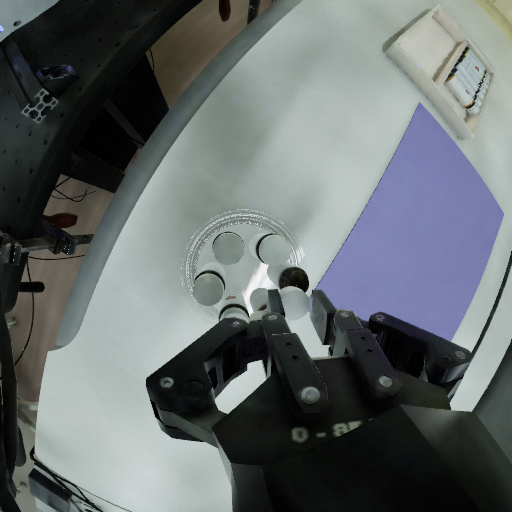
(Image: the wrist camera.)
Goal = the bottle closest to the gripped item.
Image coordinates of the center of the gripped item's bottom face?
(289, 300)

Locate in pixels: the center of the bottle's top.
(297, 284)

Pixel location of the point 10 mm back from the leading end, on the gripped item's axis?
(293, 304)

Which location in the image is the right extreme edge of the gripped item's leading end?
(303, 299)

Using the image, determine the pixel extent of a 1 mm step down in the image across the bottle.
1.3

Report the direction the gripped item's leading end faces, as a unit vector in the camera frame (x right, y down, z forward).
[-0.12, -0.09, 0.99]

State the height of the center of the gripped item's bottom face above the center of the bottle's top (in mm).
8.0 mm

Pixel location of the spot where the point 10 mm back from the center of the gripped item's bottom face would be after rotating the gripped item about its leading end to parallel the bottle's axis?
(293, 304)

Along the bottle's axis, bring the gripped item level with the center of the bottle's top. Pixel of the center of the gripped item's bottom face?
(286, 297)

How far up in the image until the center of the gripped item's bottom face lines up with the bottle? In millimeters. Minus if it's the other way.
9.6

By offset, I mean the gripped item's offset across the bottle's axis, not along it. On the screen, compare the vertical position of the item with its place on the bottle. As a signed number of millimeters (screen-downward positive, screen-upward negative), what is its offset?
+9.6 mm

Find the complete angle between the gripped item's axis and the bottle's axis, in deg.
0°
